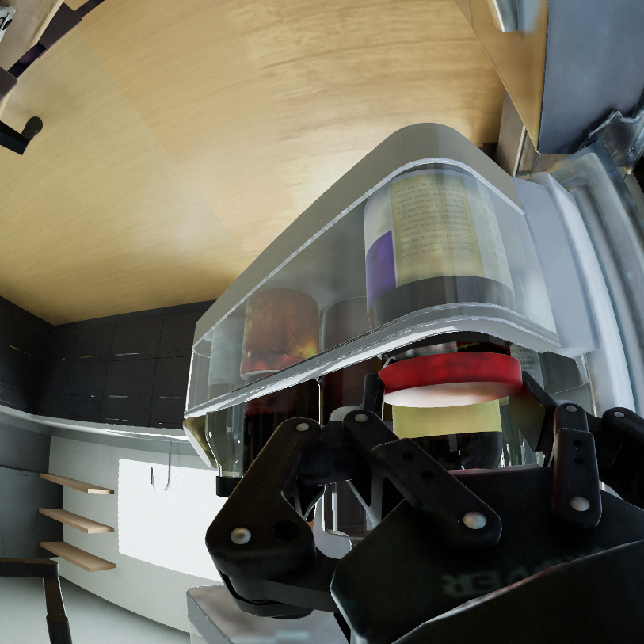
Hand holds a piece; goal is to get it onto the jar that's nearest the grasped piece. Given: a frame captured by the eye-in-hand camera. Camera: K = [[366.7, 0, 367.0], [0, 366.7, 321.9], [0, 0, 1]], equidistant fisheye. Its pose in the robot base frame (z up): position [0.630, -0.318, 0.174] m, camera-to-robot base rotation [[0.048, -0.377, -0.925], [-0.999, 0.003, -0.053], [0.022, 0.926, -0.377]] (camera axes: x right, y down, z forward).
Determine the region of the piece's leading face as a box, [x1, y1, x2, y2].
[377, 351, 520, 387]
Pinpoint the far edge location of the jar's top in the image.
[449, 378]
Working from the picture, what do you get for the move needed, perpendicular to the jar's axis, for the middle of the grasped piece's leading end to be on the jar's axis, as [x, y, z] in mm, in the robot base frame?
[3.3, 1.2, 0.0]
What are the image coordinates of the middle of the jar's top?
[447, 363]
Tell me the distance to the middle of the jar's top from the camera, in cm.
16.2 cm
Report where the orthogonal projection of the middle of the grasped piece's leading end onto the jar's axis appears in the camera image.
[448, 370]
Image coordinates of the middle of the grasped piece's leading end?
[449, 372]
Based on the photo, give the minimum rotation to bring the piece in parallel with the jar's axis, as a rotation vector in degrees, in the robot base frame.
[1, 1, 0]
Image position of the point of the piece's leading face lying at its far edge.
[450, 386]
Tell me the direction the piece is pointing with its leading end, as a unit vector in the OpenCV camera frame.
[-0.01, -0.93, 0.37]
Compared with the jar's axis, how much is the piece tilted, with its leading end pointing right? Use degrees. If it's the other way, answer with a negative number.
1.0
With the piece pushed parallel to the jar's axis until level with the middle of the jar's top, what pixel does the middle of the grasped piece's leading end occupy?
[448, 365]
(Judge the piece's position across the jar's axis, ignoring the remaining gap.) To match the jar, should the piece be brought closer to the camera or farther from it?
Closer
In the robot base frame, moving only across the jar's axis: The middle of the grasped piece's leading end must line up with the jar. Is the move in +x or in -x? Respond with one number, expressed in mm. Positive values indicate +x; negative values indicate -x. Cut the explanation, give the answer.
3.3
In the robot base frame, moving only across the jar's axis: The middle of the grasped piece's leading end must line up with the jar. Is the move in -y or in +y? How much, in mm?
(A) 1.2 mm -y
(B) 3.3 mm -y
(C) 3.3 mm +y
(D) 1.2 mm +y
D
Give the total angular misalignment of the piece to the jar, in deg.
1.0
